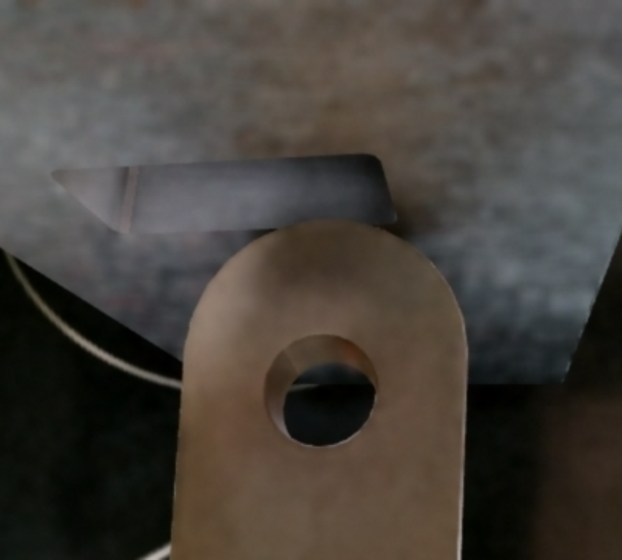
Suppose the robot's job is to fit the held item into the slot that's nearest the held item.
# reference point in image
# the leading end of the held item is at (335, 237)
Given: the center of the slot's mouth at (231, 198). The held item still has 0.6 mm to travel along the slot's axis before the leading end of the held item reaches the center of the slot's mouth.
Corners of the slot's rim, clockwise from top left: (43, 170), (378, 152), (398, 224), (118, 234)
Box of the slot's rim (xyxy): [43, 152, 398, 234]
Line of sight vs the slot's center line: 65 deg
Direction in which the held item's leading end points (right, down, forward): [0.04, -0.93, 0.35]
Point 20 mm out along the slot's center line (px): (201, 488)
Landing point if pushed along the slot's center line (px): (335, 230)
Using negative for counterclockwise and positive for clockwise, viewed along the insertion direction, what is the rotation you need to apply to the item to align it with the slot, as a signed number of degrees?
-5°
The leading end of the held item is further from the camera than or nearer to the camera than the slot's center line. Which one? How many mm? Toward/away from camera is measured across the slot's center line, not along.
Further, 4 mm
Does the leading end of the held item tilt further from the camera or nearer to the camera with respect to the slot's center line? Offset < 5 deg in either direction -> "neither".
neither
